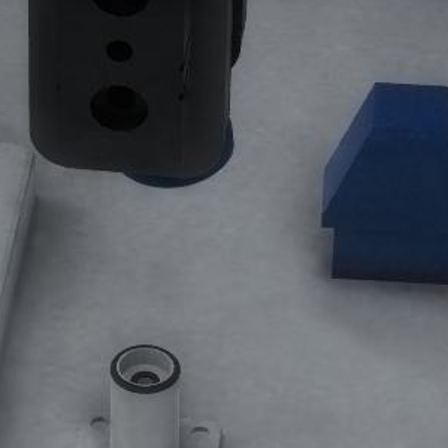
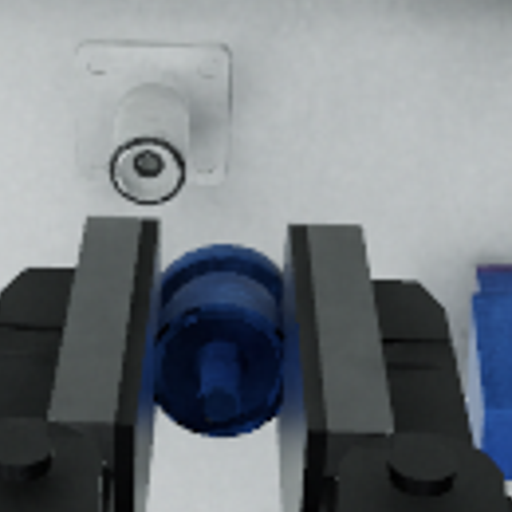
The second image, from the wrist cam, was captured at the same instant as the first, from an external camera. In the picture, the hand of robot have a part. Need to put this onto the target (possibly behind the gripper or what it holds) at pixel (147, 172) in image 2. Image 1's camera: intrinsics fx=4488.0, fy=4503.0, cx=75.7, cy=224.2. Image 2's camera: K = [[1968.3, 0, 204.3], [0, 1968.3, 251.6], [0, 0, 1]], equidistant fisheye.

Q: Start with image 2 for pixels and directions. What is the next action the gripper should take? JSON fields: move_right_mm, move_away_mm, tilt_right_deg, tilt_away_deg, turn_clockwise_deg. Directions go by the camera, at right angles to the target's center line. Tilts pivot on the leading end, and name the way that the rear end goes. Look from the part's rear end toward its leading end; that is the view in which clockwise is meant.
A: {"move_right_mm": -8.4, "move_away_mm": -1.6, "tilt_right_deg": 0, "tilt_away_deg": 8, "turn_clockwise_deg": 0}
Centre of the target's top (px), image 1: (144, 366)
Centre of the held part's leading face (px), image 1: (173, 152)
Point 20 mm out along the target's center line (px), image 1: (148, 236)
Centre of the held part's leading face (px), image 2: (222, 309)
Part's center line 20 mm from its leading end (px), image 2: (220, 395)
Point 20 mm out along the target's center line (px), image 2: (139, 260)
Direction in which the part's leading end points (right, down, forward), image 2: [0.01, -0.35, 0.94]
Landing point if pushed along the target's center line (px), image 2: (223, 190)
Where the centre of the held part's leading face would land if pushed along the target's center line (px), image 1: (168, 322)
